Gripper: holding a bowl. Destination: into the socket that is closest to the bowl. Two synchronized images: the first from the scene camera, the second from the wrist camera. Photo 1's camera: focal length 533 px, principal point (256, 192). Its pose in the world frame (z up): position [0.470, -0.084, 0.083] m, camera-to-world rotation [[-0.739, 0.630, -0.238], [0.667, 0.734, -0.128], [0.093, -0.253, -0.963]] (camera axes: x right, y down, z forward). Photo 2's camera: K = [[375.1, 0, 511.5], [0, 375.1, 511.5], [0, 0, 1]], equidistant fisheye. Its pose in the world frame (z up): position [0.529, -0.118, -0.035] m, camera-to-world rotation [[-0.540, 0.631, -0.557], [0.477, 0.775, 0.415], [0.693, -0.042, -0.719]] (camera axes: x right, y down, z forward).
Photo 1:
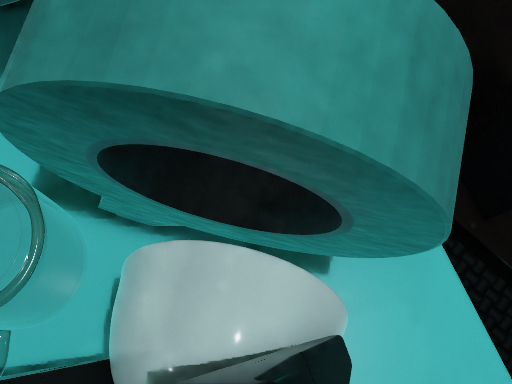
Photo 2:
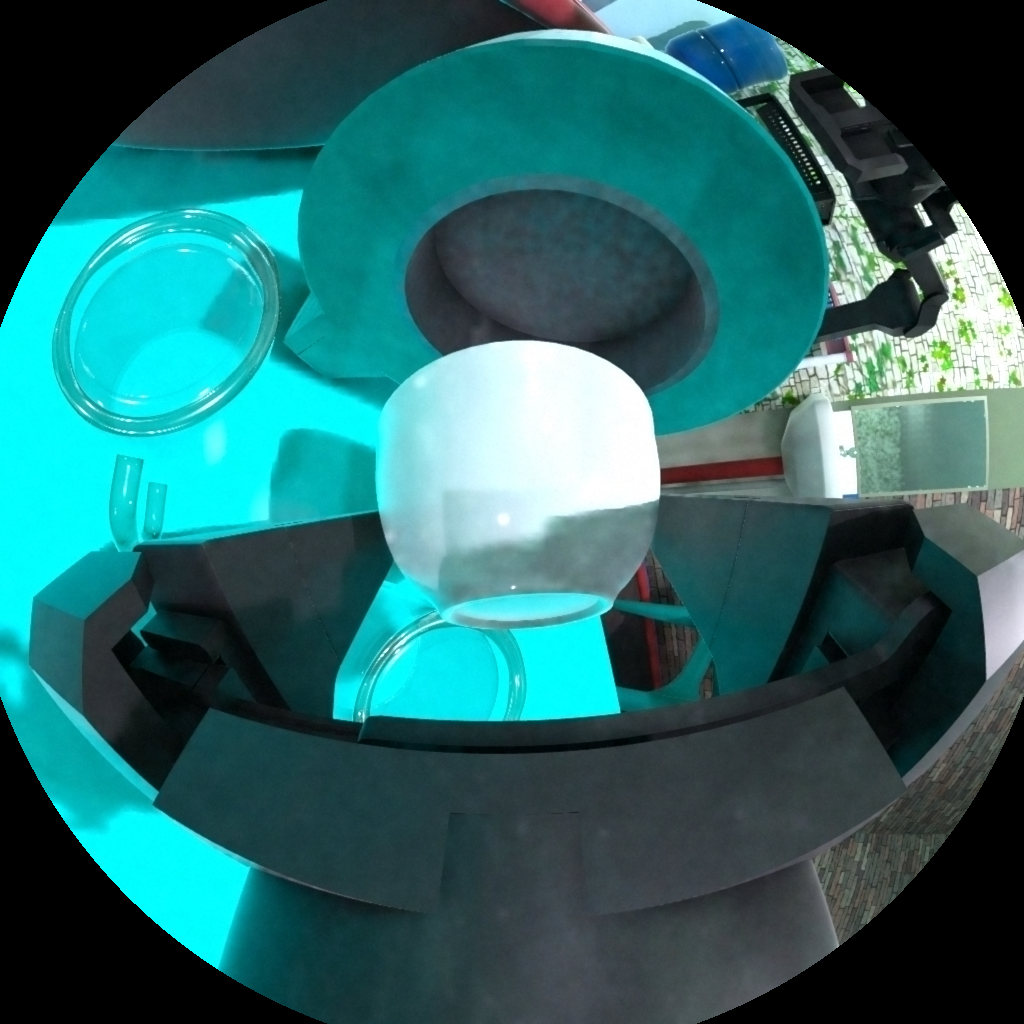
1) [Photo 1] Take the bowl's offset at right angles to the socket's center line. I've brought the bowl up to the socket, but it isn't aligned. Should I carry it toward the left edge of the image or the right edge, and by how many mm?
The left edge, 14 mm
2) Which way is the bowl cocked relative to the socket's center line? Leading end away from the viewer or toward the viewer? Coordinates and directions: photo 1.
away
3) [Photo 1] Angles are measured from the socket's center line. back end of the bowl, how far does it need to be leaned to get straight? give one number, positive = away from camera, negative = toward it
+19°
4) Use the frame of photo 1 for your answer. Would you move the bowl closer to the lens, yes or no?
Yes
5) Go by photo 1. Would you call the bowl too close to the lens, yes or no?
No
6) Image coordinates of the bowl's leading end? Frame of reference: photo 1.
(233, 299)
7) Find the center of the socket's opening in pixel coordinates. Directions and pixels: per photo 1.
(219, 196)
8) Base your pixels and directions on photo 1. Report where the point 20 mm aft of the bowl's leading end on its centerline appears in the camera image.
(220, 353)
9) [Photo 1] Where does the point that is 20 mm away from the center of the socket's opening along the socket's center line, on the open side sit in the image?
(203, 253)
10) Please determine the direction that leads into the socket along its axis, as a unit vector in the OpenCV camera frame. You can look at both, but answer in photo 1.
[0.24, -0.93, 0.27]
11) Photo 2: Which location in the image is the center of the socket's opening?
(550, 322)
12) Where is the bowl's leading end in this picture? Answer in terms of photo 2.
(515, 450)
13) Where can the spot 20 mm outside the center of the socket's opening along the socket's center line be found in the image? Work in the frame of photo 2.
(540, 378)
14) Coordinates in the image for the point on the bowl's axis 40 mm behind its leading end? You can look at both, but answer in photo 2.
(524, 579)
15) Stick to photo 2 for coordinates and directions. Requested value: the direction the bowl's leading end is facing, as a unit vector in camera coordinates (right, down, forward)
[-0.05, -0.89, 0.46]
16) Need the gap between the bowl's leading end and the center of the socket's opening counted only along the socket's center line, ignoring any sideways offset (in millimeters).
31 mm
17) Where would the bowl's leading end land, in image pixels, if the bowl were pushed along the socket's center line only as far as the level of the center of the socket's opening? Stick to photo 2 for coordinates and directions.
(532, 368)
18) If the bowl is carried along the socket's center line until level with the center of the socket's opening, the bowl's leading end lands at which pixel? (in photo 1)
(253, 219)
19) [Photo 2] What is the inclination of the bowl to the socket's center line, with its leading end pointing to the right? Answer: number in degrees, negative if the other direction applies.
-12
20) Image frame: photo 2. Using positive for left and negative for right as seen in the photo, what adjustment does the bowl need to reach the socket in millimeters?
-3 mm
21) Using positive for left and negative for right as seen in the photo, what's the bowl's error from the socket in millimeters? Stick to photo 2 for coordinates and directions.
+3 mm
